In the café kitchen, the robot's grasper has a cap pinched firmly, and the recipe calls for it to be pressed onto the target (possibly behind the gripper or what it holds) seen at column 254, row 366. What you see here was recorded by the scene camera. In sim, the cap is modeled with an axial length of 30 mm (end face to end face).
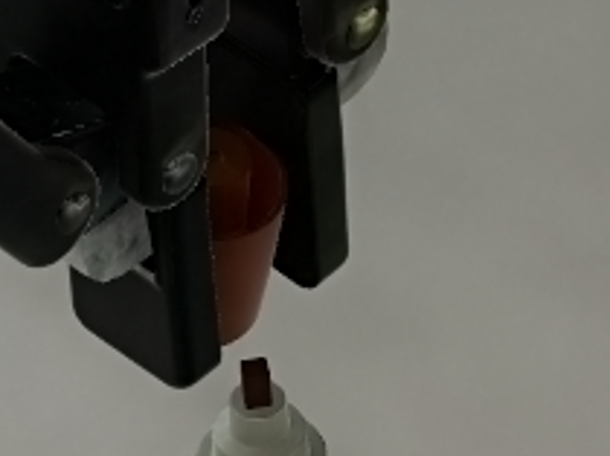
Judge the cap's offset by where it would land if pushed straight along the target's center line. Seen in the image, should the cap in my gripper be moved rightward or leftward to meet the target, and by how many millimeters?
Rightward, 7 mm

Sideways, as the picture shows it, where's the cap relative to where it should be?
Too far left

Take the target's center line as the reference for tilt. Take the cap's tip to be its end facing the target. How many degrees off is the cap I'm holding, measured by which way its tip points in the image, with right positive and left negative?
-8.1°

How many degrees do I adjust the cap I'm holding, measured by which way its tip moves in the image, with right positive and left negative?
8.1°

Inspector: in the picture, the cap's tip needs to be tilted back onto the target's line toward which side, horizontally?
Right

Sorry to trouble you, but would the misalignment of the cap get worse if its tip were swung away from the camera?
Yes

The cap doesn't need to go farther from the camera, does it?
No, it doesn't.

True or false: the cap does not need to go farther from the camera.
True
